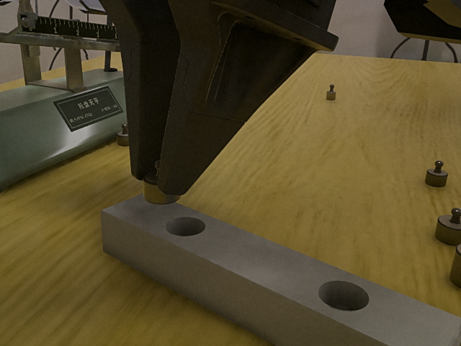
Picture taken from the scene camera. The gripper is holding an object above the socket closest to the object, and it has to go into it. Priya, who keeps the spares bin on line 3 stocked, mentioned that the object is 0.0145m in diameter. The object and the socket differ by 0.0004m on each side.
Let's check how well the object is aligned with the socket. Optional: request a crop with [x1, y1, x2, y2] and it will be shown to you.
[80, 150, 210, 280]
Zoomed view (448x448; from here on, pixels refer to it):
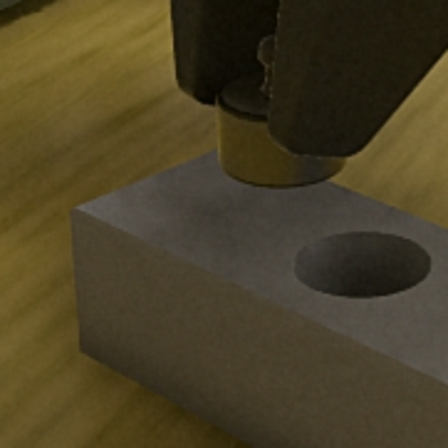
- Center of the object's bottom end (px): [283, 162]
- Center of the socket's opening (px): [362, 263]
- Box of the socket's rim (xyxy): [292, 231, 431, 298]
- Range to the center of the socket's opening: 19.2 cm
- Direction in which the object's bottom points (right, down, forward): [-0.03, 0.92, 0.39]
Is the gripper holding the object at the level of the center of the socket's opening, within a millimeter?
No
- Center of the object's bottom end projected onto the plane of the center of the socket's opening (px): [285, 225]
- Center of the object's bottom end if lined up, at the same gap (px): [362, 197]
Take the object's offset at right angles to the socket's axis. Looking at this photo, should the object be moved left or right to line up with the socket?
It should be moved right.
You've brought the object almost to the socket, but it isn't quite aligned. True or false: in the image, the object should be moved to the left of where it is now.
False
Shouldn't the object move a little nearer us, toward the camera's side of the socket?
Yes
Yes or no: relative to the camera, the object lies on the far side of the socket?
Yes
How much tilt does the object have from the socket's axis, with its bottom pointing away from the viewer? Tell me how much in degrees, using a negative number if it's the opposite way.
1
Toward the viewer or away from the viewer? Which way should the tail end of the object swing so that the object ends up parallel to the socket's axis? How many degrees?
1° away
